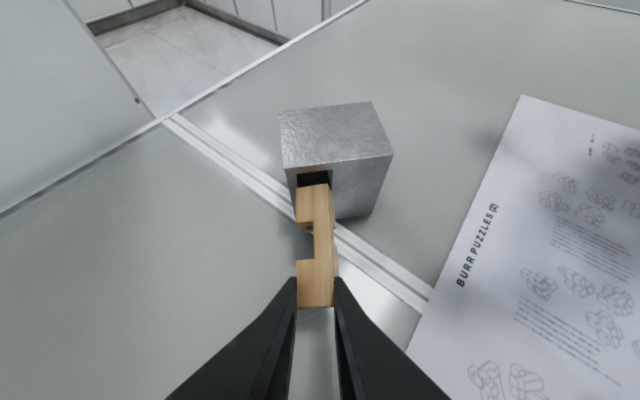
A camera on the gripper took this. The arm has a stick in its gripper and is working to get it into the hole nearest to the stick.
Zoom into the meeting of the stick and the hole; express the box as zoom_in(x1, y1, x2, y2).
zoom_in(230, 120, 410, 300)
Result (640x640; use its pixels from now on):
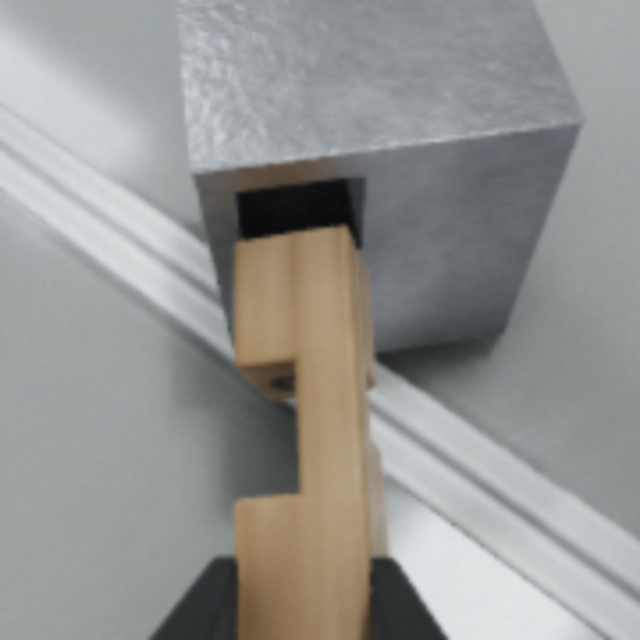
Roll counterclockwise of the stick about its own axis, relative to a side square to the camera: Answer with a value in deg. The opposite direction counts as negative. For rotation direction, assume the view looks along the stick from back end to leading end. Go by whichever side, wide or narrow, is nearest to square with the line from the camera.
13.4
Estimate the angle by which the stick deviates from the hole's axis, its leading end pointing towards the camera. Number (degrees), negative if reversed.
6.2
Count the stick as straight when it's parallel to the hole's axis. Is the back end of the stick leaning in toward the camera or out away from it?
away
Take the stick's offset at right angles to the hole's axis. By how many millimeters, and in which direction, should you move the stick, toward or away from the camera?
5.2 mm toward the camera
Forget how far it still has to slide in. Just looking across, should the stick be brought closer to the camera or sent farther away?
closer
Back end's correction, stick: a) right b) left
a
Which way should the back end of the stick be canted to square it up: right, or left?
It should be canted right.
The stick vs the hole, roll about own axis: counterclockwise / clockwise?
Counterclockwise
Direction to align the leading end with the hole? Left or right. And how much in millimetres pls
Right, 0.5 mm
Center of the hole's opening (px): (301, 224)
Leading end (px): (303, 256)
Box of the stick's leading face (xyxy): [231, 221, 368, 286]
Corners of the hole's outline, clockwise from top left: (230, 192), (366, 174), (362, 251), (244, 267)
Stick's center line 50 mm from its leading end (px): (316, 573)
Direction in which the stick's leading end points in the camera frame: [-0.04, -0.90, 0.43]
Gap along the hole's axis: 2.9 mm
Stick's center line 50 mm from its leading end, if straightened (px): (357, 561)
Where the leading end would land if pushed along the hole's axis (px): (301, 242)
